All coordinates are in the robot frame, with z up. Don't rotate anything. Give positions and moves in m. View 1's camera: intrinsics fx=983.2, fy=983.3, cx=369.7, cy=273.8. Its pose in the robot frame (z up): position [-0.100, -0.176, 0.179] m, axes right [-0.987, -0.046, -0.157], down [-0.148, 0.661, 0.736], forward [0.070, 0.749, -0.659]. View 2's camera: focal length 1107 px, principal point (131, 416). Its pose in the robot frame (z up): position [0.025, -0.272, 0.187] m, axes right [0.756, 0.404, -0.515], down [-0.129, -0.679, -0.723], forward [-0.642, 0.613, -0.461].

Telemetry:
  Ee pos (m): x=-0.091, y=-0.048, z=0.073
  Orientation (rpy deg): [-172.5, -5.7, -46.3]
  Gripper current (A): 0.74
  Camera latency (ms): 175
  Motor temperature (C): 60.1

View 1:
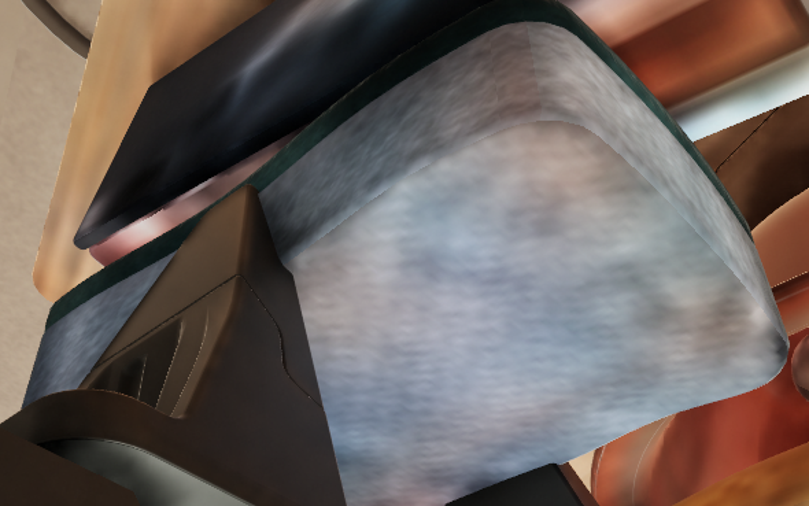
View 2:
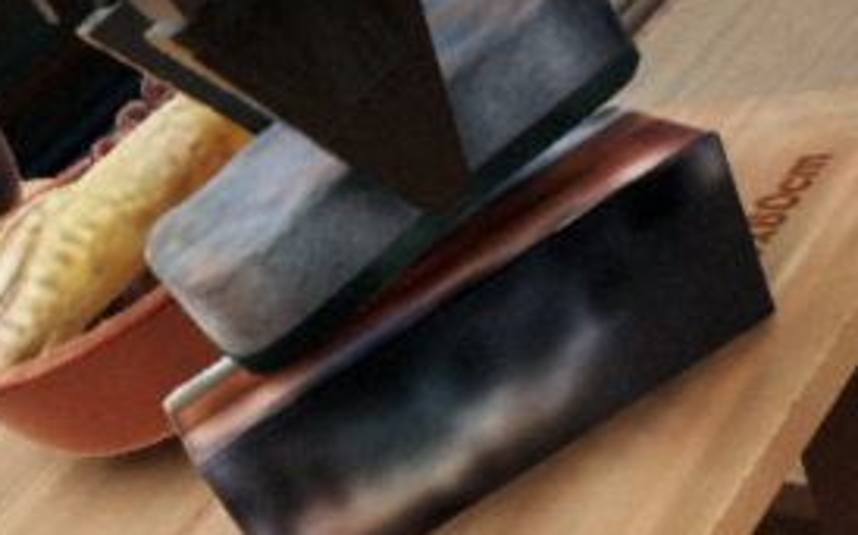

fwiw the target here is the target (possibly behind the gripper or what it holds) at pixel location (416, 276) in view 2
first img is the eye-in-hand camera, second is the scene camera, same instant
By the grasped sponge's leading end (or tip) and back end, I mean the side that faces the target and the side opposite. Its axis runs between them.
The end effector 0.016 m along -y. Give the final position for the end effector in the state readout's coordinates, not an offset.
x=-0.091, y=-0.064, z=0.073
